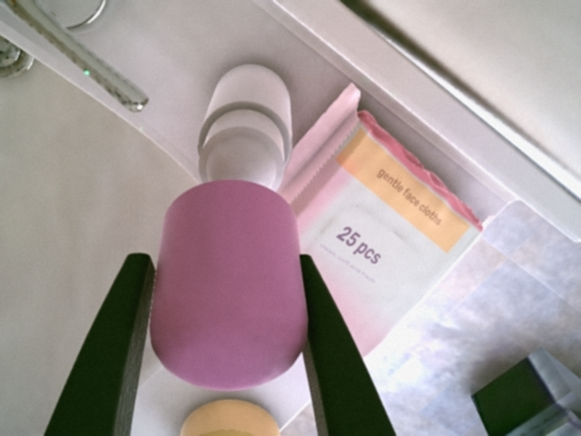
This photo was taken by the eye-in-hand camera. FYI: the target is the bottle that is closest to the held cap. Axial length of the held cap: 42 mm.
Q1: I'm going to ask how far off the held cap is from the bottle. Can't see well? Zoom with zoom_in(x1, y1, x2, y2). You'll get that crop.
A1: zoom_in(80, 130, 330, 380)
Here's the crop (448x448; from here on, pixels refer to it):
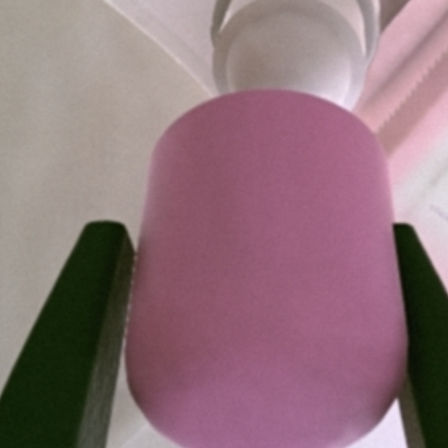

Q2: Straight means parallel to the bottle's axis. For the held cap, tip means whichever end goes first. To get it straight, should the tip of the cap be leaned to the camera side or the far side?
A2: Lean it 16° to the far side.

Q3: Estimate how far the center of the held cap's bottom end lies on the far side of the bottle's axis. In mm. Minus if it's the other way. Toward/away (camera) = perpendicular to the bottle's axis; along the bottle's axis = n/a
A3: 0

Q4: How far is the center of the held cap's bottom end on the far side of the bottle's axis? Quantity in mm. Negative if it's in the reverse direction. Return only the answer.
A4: 0

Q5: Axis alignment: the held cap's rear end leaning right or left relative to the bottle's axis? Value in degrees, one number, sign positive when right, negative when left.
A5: 6

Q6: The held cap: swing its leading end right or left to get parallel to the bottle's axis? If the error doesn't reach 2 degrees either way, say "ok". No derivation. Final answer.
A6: right
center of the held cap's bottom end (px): [270, 182]
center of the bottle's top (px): [286, 89]
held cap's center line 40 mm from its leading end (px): [267, 407]
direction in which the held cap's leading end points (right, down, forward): [-0.07, -0.67, 0.74]
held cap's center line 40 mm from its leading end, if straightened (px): [245, 340]
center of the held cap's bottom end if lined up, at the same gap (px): [272, 181]
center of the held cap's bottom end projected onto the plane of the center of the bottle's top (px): [284, 90]
